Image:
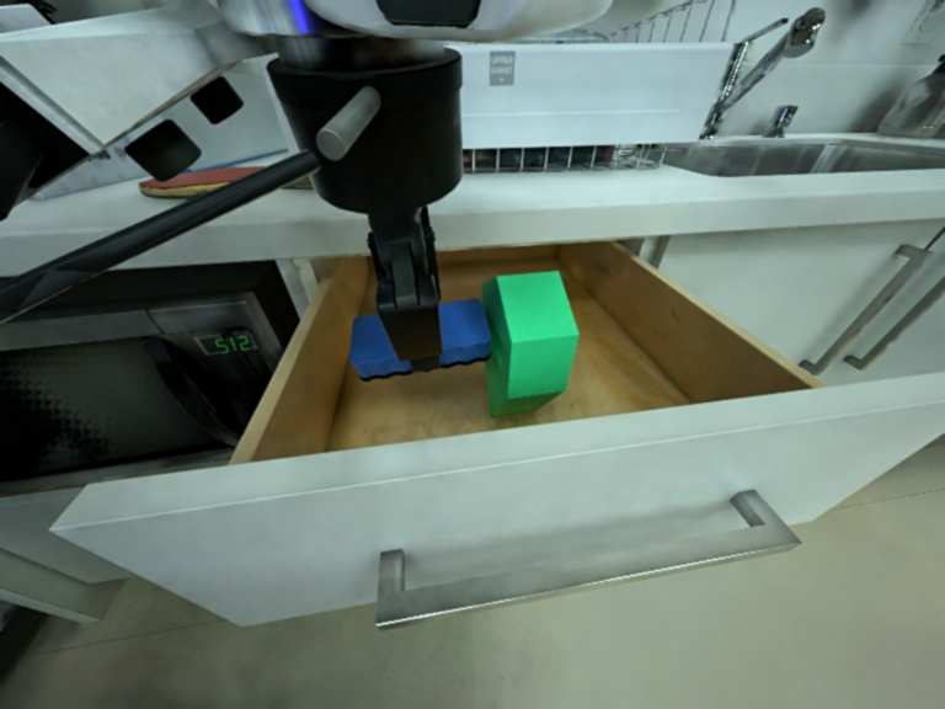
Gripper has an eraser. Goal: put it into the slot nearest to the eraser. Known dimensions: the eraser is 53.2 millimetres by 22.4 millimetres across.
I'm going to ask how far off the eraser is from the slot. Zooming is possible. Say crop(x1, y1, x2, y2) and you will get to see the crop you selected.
crop(340, 200, 560, 420)
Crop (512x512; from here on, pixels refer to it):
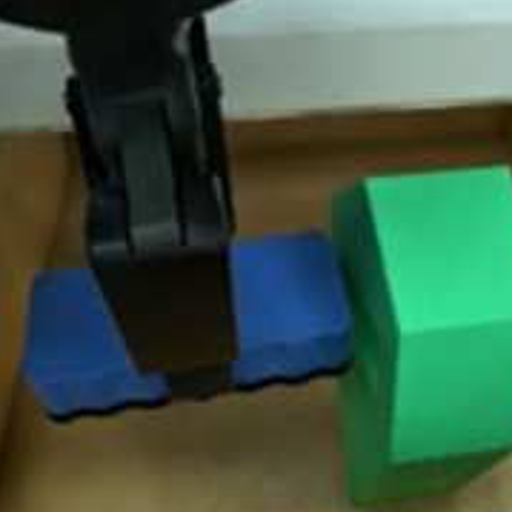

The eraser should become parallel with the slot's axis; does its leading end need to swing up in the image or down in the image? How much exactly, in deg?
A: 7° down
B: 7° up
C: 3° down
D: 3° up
C

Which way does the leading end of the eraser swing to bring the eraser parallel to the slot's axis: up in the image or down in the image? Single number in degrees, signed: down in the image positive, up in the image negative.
3

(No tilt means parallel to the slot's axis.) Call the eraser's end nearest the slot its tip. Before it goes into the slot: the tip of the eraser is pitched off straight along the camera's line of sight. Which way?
Toward the lens

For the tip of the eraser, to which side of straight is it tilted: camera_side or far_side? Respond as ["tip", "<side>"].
["tip", "camera_side"]

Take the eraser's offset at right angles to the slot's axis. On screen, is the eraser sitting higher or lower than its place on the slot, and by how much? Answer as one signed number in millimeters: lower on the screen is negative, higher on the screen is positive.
+8 mm

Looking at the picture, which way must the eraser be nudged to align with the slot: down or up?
Down

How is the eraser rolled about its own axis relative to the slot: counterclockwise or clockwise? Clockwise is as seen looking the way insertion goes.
Clockwise

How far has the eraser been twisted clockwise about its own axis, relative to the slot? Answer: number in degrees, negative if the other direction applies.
12

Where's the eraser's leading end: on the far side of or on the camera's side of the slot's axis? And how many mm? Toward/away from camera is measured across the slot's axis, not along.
Unclear from this view: probably between 10 mm to the camera's side and 10 mm to the far side. I'd look again from closer, or from another side.
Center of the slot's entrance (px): [357, 319]
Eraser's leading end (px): [341, 297]
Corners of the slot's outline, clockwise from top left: [341, 251], [379, 337], [376, 396], [339, 305]
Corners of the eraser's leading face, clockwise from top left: [328, 232], [356, 322], [355, 365], [329, 276]
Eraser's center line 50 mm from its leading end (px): [201, 320]
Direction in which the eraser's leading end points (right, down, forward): [0.98, -0.17, 0.09]
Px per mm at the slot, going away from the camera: 0.6
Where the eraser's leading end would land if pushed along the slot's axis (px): [351, 296]
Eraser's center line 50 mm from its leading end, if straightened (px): [200, 313]
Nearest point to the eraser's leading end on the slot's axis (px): [348, 320]
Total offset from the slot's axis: 11 mm
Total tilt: 4°
